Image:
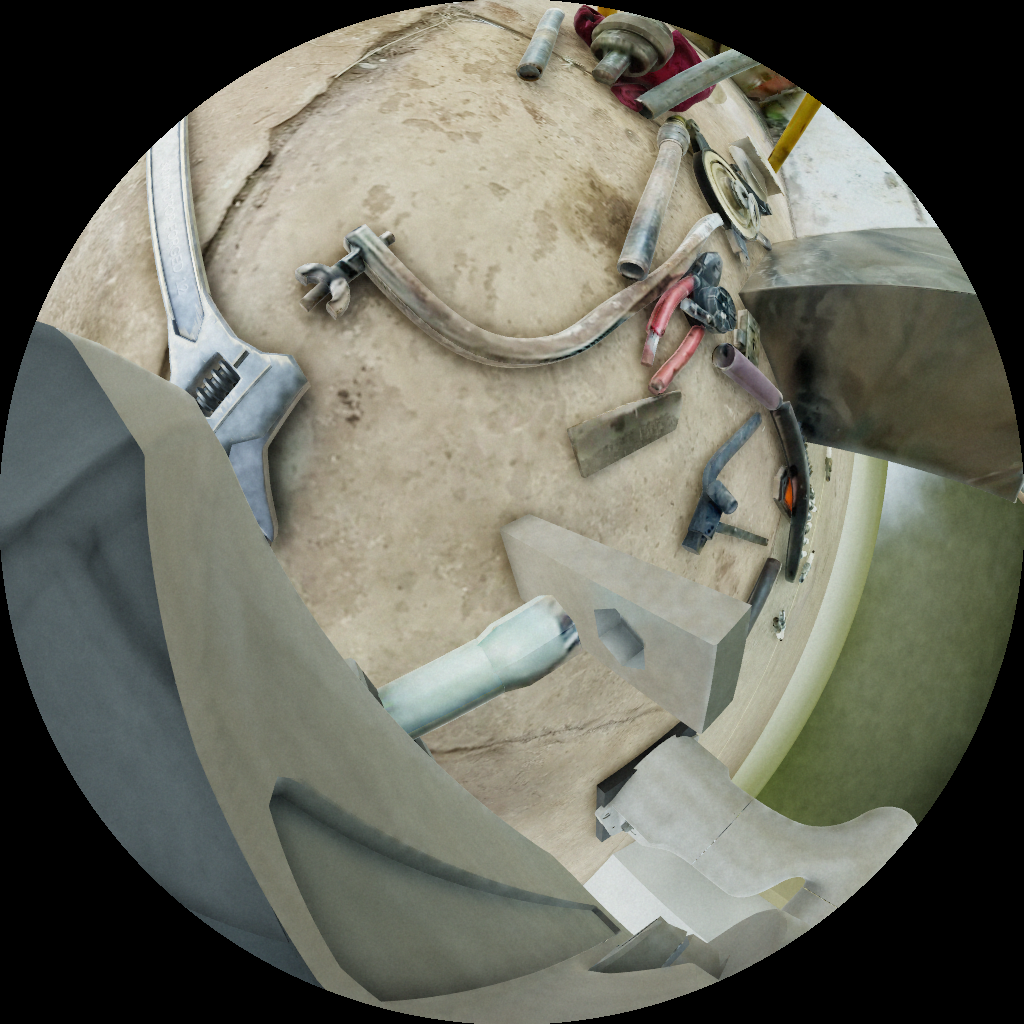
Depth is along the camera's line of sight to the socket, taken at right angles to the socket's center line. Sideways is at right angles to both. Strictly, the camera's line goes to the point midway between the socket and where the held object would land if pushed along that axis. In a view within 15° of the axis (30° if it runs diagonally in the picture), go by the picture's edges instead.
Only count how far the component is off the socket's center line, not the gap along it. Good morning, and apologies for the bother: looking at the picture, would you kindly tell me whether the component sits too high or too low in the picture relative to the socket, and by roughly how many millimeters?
Too high, by 18 mm
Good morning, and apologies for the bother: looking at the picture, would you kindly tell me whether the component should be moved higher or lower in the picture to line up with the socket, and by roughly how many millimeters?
Lower, by 18 mm
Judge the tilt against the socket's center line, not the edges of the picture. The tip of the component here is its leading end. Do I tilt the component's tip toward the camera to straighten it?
No.
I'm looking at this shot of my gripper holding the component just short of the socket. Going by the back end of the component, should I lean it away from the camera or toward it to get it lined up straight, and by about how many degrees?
Toward the camera, 4°
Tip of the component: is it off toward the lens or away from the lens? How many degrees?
Toward the lens, 4°
